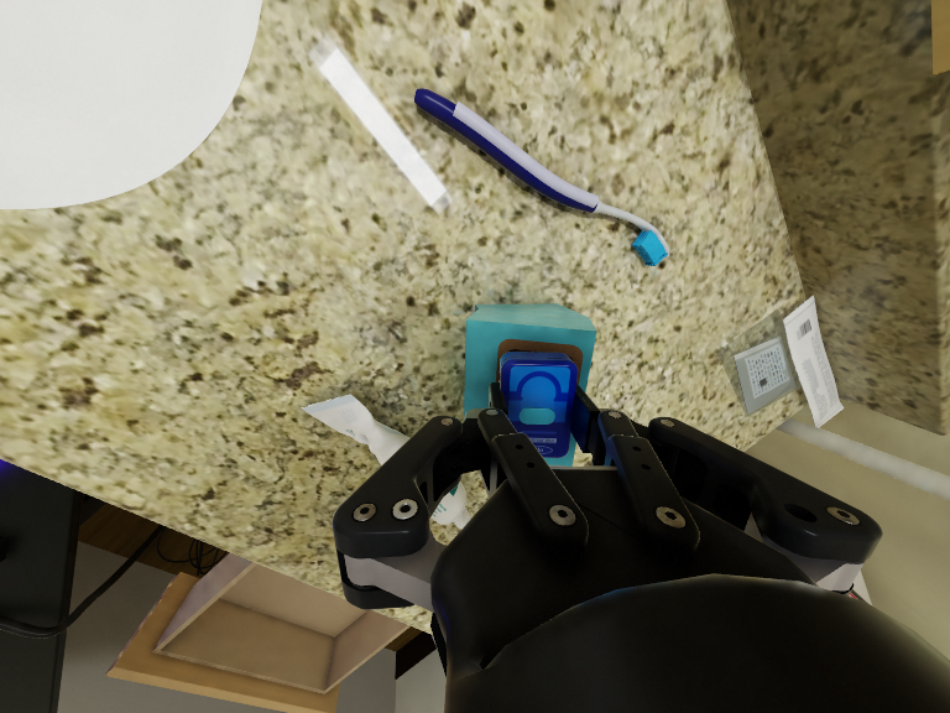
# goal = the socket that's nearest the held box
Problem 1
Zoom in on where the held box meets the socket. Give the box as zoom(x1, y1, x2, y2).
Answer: zoom(450, 310, 640, 500)
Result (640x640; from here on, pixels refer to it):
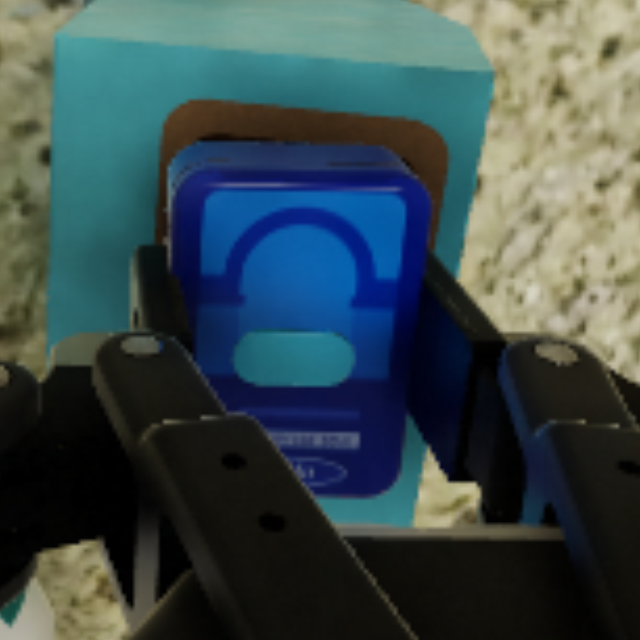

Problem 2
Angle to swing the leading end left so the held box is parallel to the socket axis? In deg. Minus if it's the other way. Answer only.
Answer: -11.1

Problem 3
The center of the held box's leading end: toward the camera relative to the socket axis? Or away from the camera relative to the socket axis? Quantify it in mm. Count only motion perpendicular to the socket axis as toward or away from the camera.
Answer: Toward, 3 mm

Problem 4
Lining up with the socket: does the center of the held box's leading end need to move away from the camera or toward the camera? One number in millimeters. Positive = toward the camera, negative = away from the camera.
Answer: -3

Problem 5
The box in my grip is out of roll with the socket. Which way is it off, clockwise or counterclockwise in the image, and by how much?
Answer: Counterclockwise, by 1.8°.

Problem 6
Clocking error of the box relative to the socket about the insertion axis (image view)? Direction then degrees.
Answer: CCW 1.8 deg

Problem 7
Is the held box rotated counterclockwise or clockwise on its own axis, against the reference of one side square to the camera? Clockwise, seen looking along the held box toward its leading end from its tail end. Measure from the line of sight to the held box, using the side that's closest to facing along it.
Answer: Clockwise

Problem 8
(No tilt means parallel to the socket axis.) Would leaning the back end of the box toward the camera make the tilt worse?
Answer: Yes

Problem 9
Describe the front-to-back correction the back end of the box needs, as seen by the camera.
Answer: Leaning away from the camera

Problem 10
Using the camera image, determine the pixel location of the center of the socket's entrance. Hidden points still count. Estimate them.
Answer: (284, 291)

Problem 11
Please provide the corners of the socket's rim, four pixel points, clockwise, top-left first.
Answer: (185, 130), (423, 155), (376, 442), (165, 408)

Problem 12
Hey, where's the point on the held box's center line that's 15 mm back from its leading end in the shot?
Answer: (289, 336)

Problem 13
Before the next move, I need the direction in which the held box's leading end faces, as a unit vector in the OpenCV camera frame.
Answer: [0.04, -0.29, 0.96]

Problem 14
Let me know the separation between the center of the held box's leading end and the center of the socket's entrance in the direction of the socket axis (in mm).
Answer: 7 mm

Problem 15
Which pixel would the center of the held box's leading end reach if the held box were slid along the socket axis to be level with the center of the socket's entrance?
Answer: (277, 277)

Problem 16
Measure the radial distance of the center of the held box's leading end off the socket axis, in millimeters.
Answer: 3 mm
